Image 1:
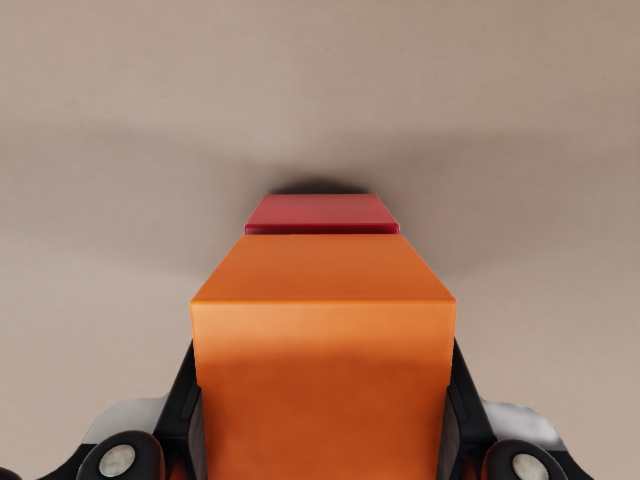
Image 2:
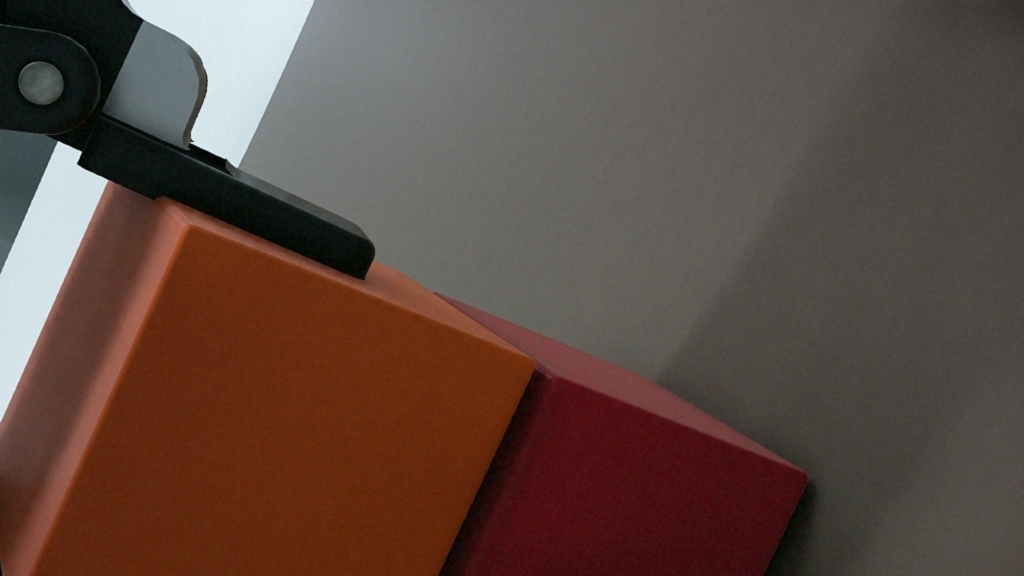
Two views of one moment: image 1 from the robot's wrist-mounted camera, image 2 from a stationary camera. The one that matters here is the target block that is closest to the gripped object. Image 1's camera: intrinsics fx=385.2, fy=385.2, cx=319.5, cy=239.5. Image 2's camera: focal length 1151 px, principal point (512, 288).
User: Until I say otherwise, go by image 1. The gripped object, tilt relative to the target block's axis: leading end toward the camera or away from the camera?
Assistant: Away
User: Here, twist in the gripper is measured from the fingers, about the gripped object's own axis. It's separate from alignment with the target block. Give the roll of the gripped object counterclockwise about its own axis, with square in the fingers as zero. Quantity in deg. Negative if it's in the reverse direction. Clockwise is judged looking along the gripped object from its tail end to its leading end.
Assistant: +1
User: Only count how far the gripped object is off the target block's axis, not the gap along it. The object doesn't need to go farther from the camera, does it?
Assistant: No, it doesn't.
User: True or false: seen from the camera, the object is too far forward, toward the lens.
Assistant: False
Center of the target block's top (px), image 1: (322, 296)
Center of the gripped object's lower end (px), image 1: (322, 308)
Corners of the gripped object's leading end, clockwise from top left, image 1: (240, 234), (402, 233), (395, 375), (249, 375)
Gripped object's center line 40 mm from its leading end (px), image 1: (323, 386)
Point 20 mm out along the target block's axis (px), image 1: (323, 328)
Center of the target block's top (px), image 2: (415, 473)
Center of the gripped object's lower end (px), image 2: (394, 460)
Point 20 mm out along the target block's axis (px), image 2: (294, 435)
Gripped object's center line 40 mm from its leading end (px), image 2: (138, 380)
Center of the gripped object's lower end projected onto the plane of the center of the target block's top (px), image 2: (409, 465)
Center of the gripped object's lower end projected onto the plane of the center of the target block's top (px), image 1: (321, 304)
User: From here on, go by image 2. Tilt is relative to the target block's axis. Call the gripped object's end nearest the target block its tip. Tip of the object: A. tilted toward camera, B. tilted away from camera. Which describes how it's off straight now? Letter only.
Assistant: B
